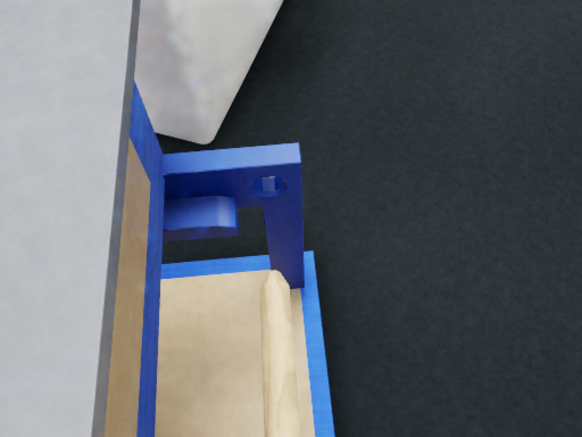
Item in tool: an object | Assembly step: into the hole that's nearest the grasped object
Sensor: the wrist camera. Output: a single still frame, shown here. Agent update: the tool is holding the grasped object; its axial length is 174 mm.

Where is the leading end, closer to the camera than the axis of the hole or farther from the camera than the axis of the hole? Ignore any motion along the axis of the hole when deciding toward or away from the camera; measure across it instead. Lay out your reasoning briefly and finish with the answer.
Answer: Leading end at (274, 273), hole at (268, 186)
Gap along the axis ≈ 33.2 mm
Pushed straight in, it lands at (266, 175)
Its miss has a component of 10.9 px closer to the camera
Scale that way ≈ 1.77 px/mm
Offset = 10.9 / 1.77 = 6.2 mm
So: Closer
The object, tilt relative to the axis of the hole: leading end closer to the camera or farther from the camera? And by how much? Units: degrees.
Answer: Farther, 15°
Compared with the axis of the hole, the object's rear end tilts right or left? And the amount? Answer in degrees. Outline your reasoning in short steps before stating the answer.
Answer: Leading end at (274, 273)
30 mm back along its center line: (279, 370)
If it were straight, that would be at (282, 382)
The difference has a component of 1.9 px left
At about 4.05 px/mm, that's 1.9 / 4.05 = 0.5 mm
Its rear end leans asin(0.5 / 30) = 1° that way, so its leading end points right
So: Left, 1°
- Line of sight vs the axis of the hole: 57°
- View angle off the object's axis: 51°
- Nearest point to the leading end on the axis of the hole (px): (275, 282)
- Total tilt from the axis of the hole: 15°
